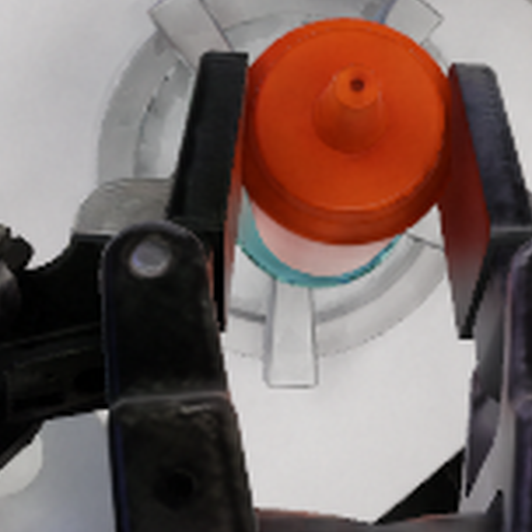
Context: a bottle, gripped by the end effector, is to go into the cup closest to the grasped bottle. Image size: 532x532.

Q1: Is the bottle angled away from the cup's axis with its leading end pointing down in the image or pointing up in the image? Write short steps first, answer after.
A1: Leading end at (325, 204)
50 mm back along its center line: (335, 169)
If it were straight, that would be at (358, 238)
The difference has a component of 68.1 px up in the image
At about 5.27 px/mm, that's 68.1 / 5.27 = 12.9 mm
Its tail end leans asin(12.9 / 50) = 15° that way, so its leading end points down in the image
Answer: Down
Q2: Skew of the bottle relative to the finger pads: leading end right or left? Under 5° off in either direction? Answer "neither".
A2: neither
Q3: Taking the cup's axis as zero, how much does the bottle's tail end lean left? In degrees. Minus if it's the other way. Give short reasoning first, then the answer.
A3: Leading end at (325, 204)
50 mm back along its center line: (335, 169)
If it were straight, that would be at (358, 238)
The difference has a component of 22.6 px left
At about 5.26 px/mm, that's 22.6 / 5.26 = 4.3 mm
Its tail end leans asin(4.3 / 50) = 5° that way, so its leading end points right
Answer: 5
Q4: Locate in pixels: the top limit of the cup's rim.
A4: (319, 106)
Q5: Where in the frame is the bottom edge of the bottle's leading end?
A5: (325, 276)
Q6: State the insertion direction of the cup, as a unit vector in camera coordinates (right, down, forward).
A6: [-0.09, -0.04, 0.99]
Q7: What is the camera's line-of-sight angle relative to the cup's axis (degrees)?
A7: 10°
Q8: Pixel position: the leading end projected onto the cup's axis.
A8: (325, 203)
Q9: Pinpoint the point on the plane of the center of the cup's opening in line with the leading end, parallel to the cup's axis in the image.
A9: (318, 197)
